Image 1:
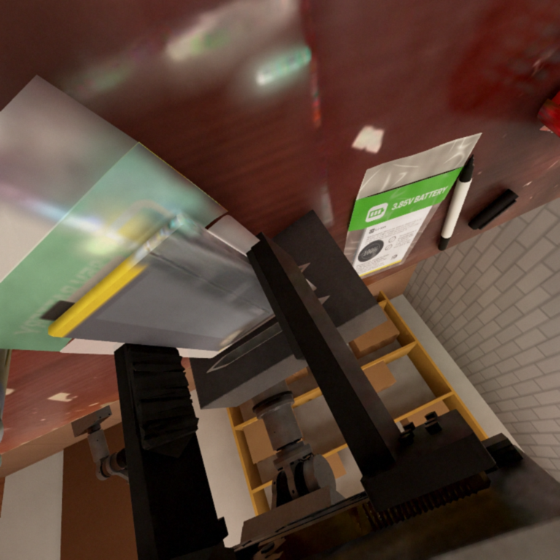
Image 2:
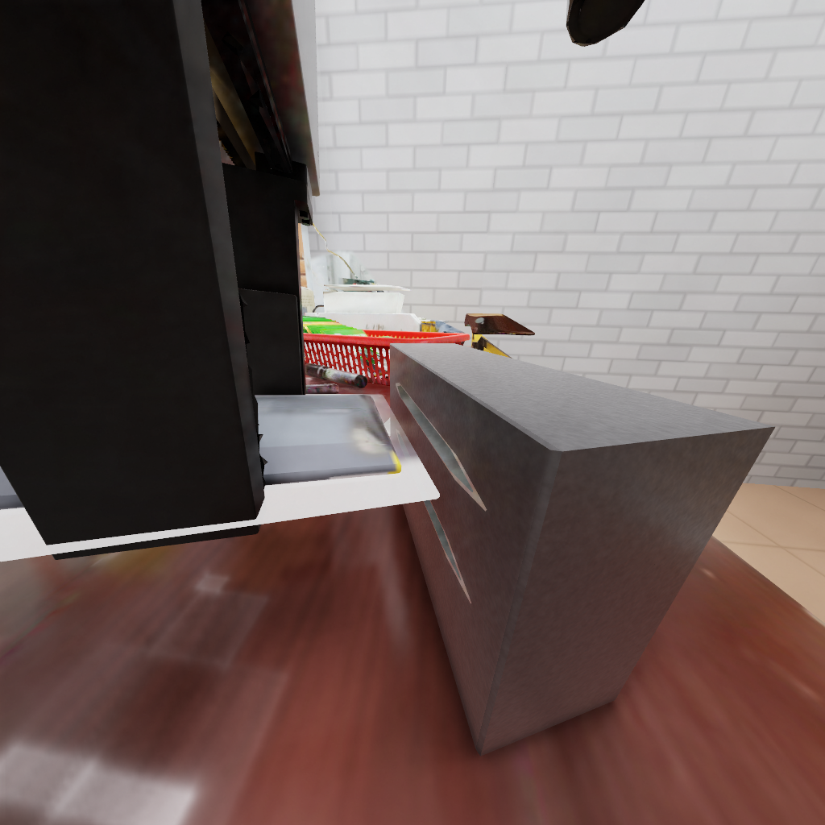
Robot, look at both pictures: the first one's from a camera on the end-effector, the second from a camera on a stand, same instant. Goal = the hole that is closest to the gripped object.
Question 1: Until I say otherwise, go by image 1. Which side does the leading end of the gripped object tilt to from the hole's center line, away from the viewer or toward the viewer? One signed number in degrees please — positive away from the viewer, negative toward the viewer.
0

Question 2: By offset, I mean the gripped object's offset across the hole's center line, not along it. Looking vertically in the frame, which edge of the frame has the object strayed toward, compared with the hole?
The top edge
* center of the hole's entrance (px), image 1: [264, 336]
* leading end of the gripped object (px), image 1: [262, 325]
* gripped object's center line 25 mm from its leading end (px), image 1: [237, 318]
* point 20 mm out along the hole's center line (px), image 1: [246, 330]
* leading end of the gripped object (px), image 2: [401, 425]
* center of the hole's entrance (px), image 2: [419, 416]
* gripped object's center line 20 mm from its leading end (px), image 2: [346, 428]
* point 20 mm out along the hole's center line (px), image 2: [362, 420]
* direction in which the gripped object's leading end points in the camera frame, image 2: [0.96, -0.04, 0.29]
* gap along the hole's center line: 5.4 mm
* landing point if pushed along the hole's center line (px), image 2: [416, 424]
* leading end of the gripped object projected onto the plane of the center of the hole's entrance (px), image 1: [266, 326]
